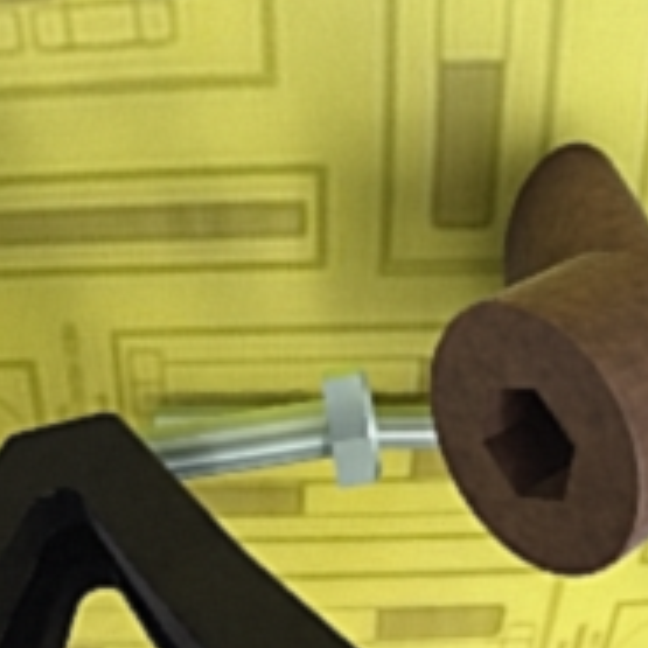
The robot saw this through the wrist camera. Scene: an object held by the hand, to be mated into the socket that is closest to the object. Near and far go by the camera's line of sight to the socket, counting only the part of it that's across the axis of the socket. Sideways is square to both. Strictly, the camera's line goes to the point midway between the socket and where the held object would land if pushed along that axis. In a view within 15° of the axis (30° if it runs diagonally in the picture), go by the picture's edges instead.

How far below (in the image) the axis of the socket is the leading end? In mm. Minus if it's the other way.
-10.9
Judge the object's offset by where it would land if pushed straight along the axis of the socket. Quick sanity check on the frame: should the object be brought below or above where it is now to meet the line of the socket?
Below
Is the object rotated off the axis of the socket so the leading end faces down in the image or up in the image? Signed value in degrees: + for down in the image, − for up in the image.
17.9
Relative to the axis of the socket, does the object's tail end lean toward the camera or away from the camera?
Away
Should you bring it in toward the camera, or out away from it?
In toward the camera
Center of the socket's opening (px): (526,444)
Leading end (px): (373,421)
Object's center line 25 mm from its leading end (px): (168,453)
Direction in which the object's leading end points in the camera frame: [0.96, -0.16, -0.21]
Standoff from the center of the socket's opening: 13.1 mm
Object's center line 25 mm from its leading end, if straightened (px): (196,504)
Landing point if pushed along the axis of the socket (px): (453,382)
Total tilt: 34.5°
